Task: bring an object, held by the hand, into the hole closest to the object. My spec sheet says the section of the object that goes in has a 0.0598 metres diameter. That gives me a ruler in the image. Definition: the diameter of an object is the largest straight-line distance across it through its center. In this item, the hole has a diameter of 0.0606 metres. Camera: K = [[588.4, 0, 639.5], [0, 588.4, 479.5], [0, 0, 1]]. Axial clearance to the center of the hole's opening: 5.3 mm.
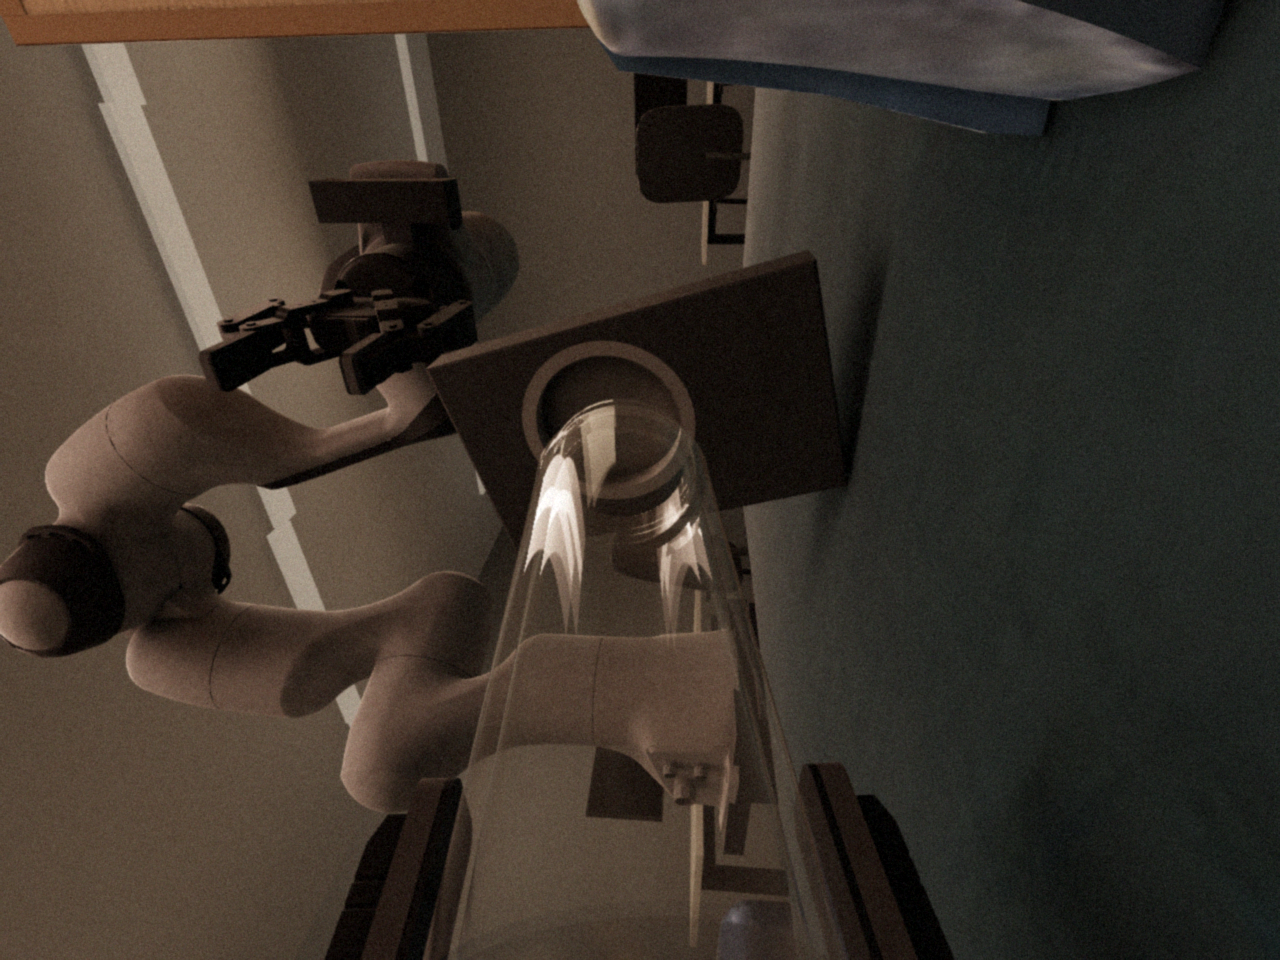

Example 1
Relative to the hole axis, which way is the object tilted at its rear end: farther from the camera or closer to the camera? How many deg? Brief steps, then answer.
If it were straight, the object would be seen about 30° from end-on
It's seen about 28° from end-on
Its rear end leans 30 - 28 = 2° closer to the camera, so its leading end points farther from the camera
So: 2° closer
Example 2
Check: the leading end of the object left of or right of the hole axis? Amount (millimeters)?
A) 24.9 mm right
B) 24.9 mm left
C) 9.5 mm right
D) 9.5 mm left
C
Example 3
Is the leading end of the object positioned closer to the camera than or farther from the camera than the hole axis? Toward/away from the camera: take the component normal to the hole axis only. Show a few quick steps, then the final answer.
Leading end at [622, 462], hole at [608, 426]
Gap along the axis ≈ 5.3 mm
Pushed straight in, it lands at [623, 456]
Its miss has a component of 25.9 px farther from the camera
Scale that way ≈ 2.09 px/mm
Offset = 25.9 / 2.09 = 12.4 mm
So: farther
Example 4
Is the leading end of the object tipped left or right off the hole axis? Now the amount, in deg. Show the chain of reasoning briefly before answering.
Leading end at [622, 462]
50 mm back along its center line: [623, 530]
If it were straight, that would be at [606, 532]
The difference has a component of 15.9 px right
At about 2.88 px/mm, that's 15.9 / 2.88 = 5.5 mm
Its rear end leans asin(5.5 / 50) = 6° that way, so its leading end points left
So: 6° left
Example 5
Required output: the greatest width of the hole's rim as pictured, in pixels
146
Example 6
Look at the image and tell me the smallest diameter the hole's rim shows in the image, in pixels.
130
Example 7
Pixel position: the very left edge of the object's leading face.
[553, 448]
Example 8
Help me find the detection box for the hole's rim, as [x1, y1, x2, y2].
[536, 355, 680, 488]
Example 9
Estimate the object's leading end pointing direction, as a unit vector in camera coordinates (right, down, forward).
[-0.04, -0.49, 0.87]
